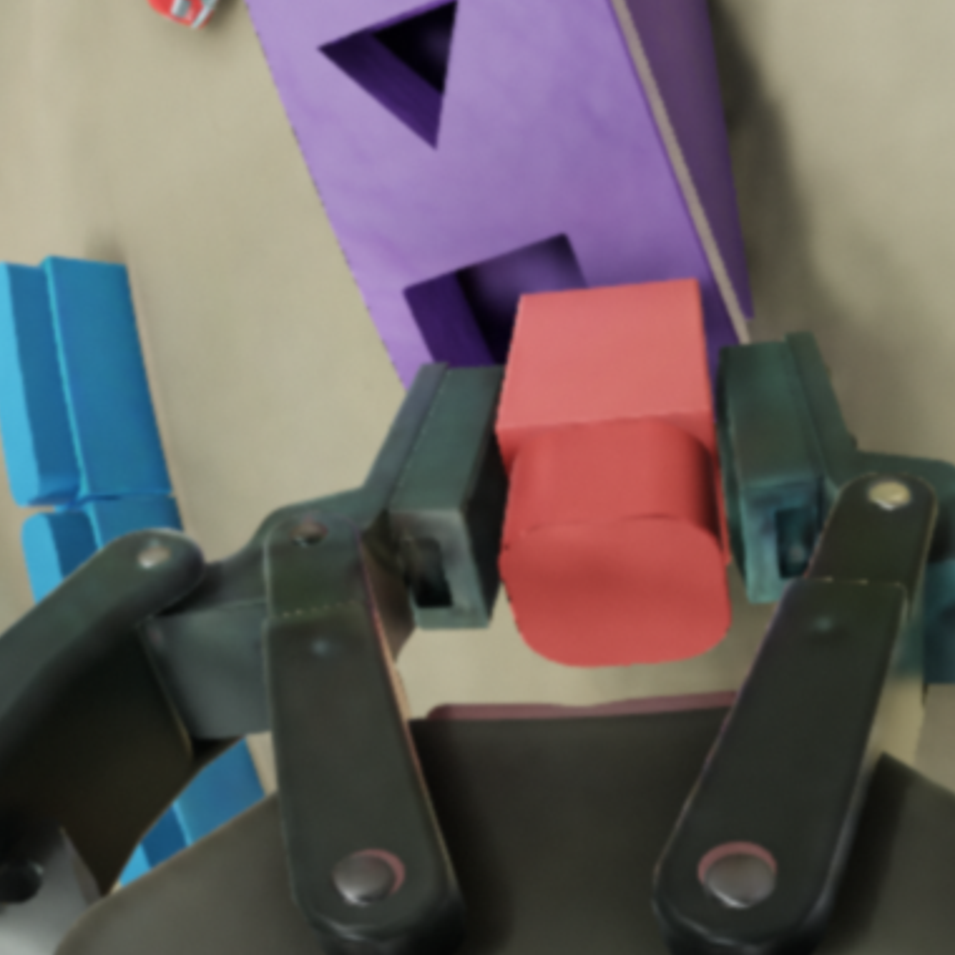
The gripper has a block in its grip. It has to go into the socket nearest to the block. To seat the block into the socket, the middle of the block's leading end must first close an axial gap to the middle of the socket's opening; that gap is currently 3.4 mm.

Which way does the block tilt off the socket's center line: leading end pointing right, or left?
Left
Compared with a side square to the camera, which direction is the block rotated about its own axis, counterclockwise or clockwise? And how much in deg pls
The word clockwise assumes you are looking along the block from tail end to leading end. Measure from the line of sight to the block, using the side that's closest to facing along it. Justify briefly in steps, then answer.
Across its leading end, its midline runs from (534, 369) to (706, 353)
Square to the camera, that would run from (533, 359) to (706, 364)
So it's rolled about 9° counterclockwise
=> Counterclockwise, 9 degrees
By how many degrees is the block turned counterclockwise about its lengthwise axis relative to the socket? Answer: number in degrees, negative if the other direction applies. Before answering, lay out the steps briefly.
Across its leading end, its midline runs from (534, 369) to (706, 353)
Matched to the socket, that would run from (541, 386) to (702, 336)
So it's rolled about 14° clockwise
=> -14
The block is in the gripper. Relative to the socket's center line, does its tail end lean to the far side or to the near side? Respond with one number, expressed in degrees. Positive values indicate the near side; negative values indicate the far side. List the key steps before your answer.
If it were straight, the block would be seen about 23° from end-on
It's seen about 33° from end-on
Its tail end leans 33 - 23 = 10° to the far side, so its leading end points to the near side
=> -10
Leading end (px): (620, 362)
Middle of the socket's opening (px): (517, 343)
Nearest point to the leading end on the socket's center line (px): (514, 350)
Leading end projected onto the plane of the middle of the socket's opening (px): (620, 355)
